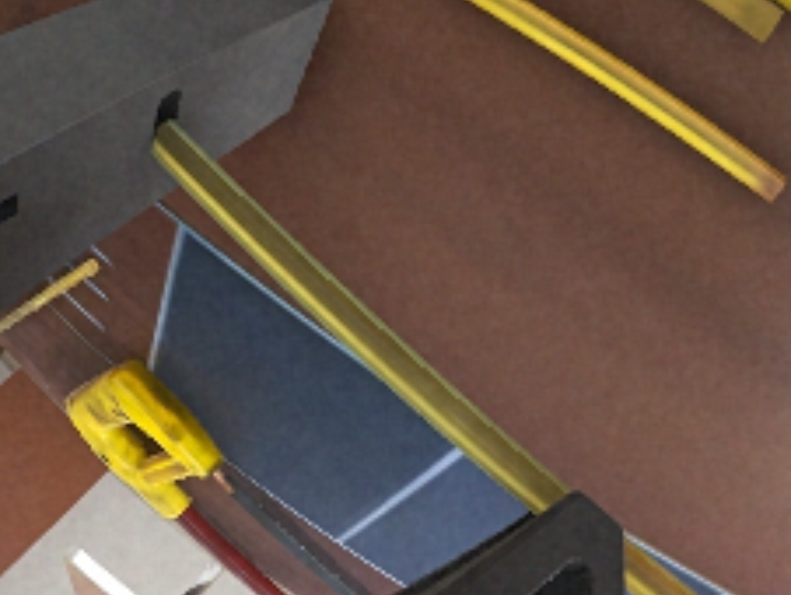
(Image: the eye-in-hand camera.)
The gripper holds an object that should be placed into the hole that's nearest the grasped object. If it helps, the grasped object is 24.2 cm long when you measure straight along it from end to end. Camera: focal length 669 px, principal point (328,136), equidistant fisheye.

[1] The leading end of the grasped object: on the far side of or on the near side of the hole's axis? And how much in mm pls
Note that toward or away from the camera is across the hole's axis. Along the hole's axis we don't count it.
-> 2.0 mm to the far side

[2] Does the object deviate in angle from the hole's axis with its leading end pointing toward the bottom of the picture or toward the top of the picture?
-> up

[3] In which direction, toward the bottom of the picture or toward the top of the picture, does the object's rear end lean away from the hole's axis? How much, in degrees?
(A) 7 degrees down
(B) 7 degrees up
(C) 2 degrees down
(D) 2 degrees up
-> A

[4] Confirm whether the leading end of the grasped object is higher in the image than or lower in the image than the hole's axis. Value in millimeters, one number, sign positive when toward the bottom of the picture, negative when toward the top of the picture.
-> 4.4

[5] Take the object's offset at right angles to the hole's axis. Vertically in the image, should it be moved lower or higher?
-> Higher

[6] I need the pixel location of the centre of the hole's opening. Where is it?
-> (166,115)

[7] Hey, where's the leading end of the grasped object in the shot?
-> (162,137)

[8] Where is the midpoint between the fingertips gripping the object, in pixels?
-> (578,517)

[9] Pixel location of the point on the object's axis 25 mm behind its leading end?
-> (239,215)

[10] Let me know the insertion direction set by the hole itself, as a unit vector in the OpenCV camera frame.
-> [-0.80, -0.55, 0.24]

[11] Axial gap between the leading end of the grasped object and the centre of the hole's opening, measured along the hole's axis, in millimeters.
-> 1.3 mm

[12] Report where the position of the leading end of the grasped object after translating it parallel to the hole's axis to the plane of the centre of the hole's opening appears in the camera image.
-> (157,134)

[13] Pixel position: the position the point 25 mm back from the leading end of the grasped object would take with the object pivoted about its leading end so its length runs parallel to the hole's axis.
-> (249,204)
